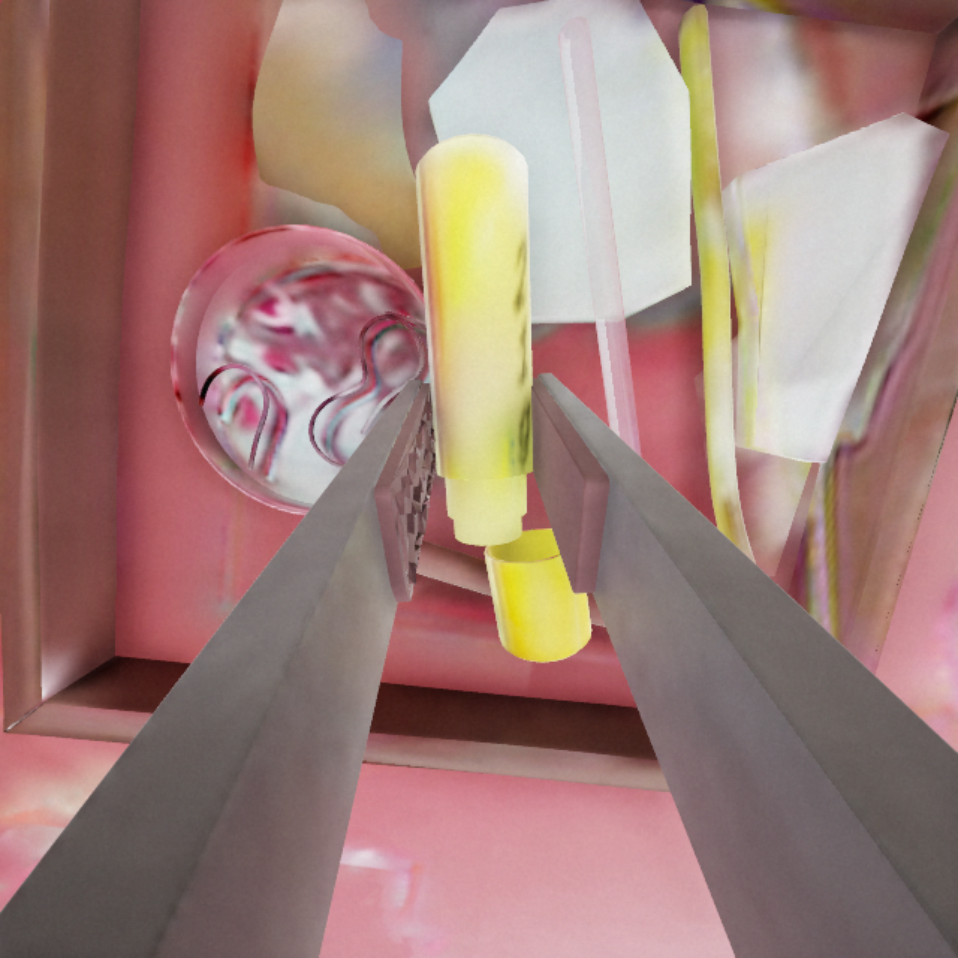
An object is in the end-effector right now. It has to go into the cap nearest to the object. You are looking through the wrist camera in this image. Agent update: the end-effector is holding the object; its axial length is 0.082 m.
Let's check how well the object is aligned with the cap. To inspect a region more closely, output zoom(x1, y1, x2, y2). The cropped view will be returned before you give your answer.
zoom(280, 270, 670, 660)
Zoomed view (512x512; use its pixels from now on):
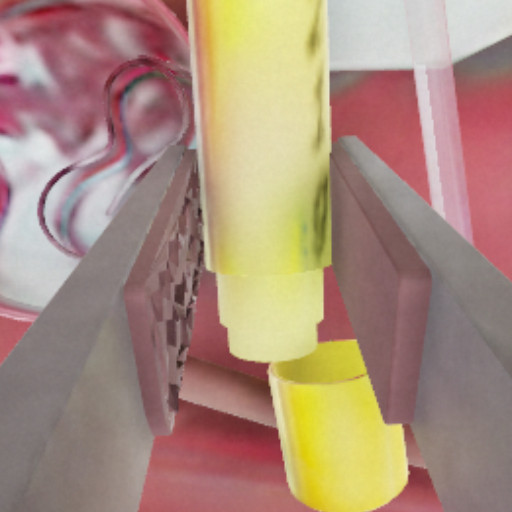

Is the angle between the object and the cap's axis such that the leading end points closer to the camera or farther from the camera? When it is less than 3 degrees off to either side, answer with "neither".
neither

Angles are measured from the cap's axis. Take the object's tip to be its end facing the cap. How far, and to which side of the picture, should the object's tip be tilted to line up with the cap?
7.1° to the right
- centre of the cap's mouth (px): [329, 361]
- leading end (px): [273, 346]
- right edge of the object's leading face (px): [317, 344]
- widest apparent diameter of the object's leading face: 88 px
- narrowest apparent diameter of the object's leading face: 29 px
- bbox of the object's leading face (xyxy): [229, 332, 316, 361]
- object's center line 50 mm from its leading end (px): [260, 76]
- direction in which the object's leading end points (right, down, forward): [0.05, 0.98, 0.19]
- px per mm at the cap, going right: 5.2
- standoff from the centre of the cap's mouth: 5 mm
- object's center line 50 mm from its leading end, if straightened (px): [226, 81]
